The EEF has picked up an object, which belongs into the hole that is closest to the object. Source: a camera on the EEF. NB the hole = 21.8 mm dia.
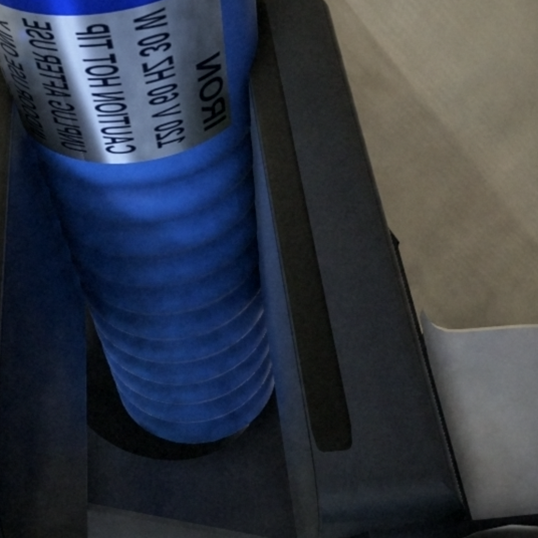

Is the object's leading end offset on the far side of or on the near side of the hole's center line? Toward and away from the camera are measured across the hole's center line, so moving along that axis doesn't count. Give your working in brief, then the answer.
Leading end at (196, 374), hole at (164, 371)
Gap along the axis ≈ 3.1 mm
Pushed straight in, it lands at (191, 390)
Its miss has a component of 10.8 px to the near side
Scale that way ≈ 7.47 px/mm
Offset = 10.8 / 7.47 = 1.4 mm
So: Near side

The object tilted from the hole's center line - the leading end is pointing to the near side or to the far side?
Far side

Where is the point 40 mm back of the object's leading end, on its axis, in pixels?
(130, 46)

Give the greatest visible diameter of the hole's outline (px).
199 px

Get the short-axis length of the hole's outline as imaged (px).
161 px

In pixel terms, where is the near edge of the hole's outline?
(137, 455)

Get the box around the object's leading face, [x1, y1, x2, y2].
[119, 311, 275, 445]

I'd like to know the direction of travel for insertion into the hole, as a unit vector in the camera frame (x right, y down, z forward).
[-0.18, 0.66, 0.73]

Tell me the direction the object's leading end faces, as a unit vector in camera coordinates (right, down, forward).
[0.12, 0.63, 0.77]
